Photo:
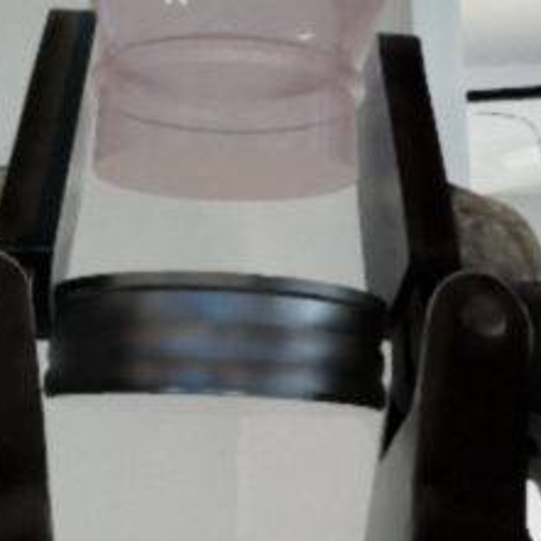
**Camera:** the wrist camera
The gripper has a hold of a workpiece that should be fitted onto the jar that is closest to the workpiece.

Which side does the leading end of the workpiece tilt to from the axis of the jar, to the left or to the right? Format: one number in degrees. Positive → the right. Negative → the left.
1
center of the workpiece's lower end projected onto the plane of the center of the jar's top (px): (227, 176)
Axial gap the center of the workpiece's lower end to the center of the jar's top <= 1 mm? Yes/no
no
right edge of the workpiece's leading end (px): (387, 309)
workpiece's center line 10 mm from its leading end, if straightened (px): (214, 389)
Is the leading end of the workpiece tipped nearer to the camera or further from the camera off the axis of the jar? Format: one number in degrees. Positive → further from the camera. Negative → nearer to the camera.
3
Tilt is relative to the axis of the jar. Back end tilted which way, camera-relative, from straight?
Toward the camera.
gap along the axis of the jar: 15.9 mm
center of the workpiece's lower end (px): (219, 301)
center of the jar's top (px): (227, 176)
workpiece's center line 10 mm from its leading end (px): (213, 389)
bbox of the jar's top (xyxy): [93, 145, 358, 201]
